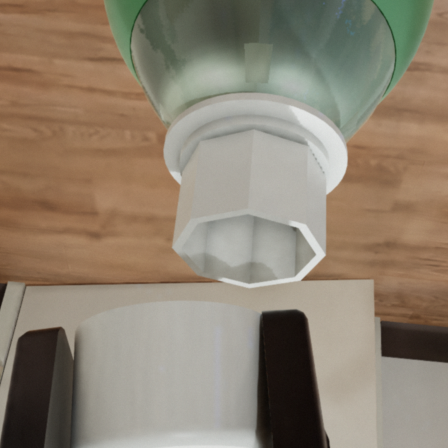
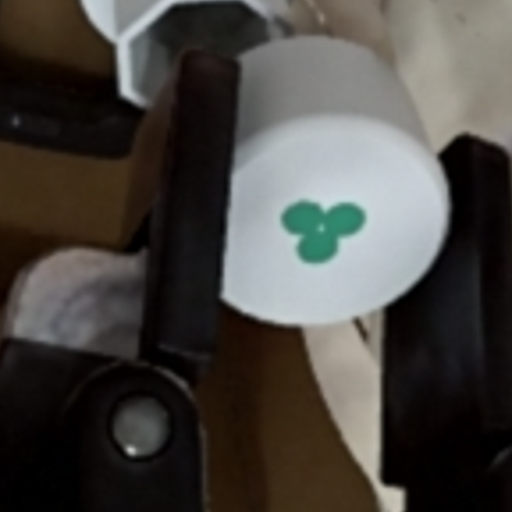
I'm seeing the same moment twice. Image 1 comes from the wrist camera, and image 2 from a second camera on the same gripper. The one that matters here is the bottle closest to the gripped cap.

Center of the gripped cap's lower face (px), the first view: (175, 333)
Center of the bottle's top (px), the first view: (249, 252)
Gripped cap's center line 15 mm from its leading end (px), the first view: (176, 433)
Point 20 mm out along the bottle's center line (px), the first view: (239, 369)
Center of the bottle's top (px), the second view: (206, 60)
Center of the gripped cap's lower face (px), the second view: (301, 139)
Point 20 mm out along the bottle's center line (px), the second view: (227, 169)
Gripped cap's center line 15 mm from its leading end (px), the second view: (319, 212)
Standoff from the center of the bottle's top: 1.40 cm
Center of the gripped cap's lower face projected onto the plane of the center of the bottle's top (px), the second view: (282, 67)
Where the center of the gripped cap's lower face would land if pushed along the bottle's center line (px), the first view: (186, 254)
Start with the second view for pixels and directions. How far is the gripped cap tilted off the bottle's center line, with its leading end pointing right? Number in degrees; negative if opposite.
1
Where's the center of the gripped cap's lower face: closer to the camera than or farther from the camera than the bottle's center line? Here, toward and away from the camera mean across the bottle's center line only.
Farther
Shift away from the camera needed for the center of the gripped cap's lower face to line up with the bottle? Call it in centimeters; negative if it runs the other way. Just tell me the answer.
-0.42
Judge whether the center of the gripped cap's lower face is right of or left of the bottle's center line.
Right
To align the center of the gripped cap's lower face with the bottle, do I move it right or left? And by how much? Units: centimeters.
Left, 0.97 cm
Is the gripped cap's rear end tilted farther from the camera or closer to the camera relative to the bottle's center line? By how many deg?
Closer, 11°
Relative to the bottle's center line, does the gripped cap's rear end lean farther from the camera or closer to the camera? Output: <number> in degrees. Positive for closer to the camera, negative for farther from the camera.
11
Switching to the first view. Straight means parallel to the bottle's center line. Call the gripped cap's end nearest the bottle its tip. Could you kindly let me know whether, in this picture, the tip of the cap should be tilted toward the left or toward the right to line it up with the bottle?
The tip should be tilted toward the right.
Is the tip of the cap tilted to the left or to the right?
The tip is tilted to the left.
